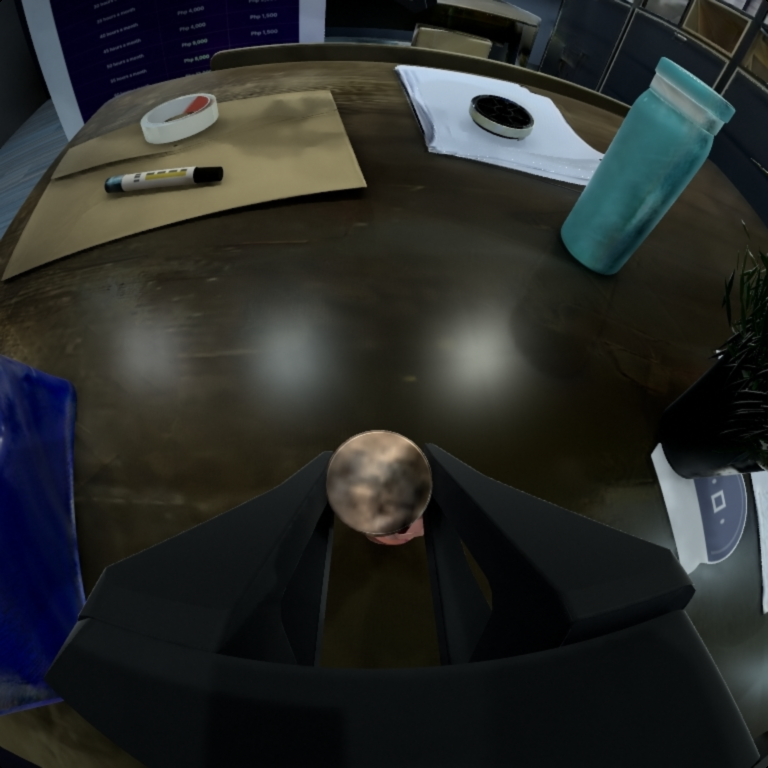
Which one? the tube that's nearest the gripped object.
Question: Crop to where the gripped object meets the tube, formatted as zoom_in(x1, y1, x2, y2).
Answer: zoom_in(280, 400, 470, 590)
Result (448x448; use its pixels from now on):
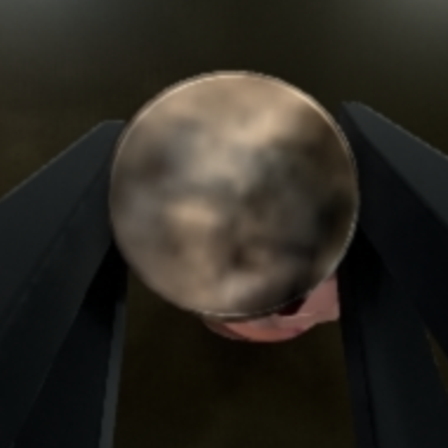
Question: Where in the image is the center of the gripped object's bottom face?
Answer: [231, 231]
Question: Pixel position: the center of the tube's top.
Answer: [298, 259]
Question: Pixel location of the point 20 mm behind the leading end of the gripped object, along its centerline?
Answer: [232, 212]
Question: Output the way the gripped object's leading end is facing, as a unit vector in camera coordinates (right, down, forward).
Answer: [-0.02, 0.41, 0.91]
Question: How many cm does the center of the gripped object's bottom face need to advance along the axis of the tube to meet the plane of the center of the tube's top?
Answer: Hard to tell from nearly end-on: roughly 0.00 to 1.40 cm. A side view would help.
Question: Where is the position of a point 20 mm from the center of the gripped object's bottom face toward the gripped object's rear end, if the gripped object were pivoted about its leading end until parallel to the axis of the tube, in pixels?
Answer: [247, 213]
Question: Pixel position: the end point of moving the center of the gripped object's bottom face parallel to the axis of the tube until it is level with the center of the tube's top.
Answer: [229, 234]
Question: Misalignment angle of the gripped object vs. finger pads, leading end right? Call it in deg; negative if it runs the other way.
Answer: 1
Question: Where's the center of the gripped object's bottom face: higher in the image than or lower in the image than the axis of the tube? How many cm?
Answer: Higher, 0.35 cm
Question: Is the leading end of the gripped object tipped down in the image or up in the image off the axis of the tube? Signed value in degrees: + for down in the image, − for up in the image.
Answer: 0
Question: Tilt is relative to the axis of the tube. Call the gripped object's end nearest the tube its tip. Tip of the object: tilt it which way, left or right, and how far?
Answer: 5° to the left
